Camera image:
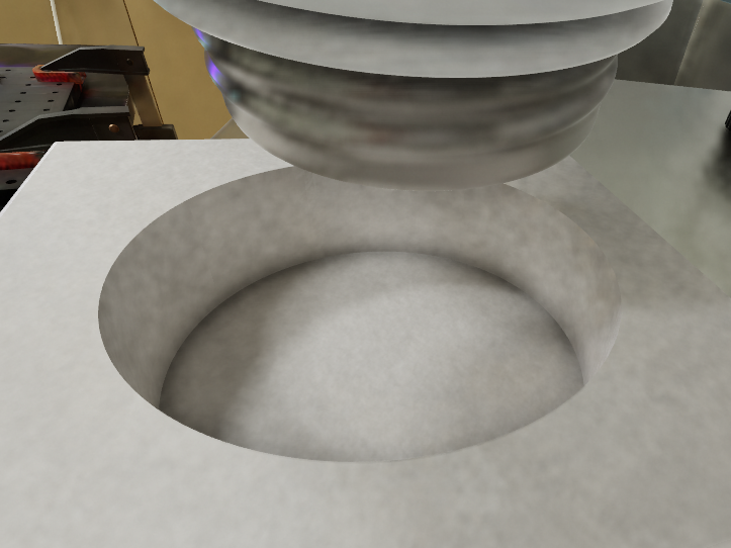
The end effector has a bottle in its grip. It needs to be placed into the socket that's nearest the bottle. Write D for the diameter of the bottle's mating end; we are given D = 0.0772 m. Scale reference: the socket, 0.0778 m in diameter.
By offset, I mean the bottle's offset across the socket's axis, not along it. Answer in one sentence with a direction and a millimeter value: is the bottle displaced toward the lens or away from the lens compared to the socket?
It is displaced 15.6 mm away from the lens.
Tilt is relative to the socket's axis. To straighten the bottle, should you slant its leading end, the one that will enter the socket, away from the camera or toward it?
toward
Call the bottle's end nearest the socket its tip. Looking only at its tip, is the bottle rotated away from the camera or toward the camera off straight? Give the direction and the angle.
Away from the camera, 10°
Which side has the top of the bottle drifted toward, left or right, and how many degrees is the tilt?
Left, 2°
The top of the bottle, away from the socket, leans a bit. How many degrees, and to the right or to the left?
2° to the left
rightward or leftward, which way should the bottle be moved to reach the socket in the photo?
leftward
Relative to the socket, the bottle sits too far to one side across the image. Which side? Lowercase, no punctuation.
right
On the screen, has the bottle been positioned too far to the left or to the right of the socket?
It has been positioned too far to the right.
